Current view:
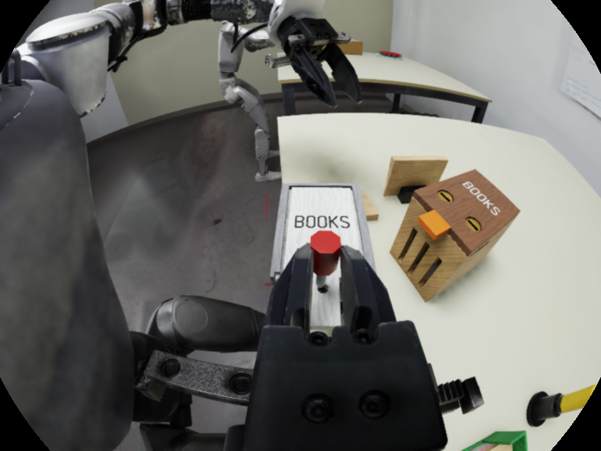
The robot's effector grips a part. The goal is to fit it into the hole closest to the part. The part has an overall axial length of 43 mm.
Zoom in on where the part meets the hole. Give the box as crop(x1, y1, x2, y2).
crop(270, 220, 370, 320)
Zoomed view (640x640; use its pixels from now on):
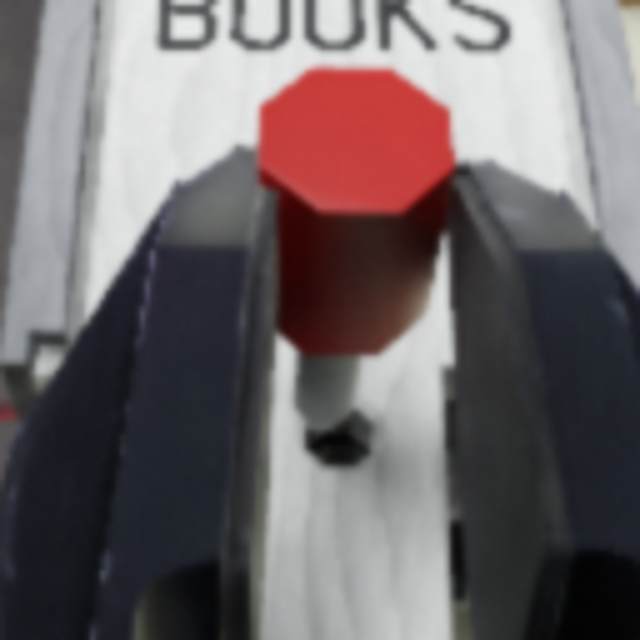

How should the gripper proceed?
Tilt the part's top 4.1° nearer to the camera, pivoting on its bottom. Move the part 2 mm to the right and 2 mm further from the camera. Then push it straight in.
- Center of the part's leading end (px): (321, 419)
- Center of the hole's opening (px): (340, 431)
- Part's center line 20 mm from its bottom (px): (335, 305)
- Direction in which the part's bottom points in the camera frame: [0.00, 0.71, 0.71]
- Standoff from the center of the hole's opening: 7 mm
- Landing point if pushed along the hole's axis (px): (318, 450)
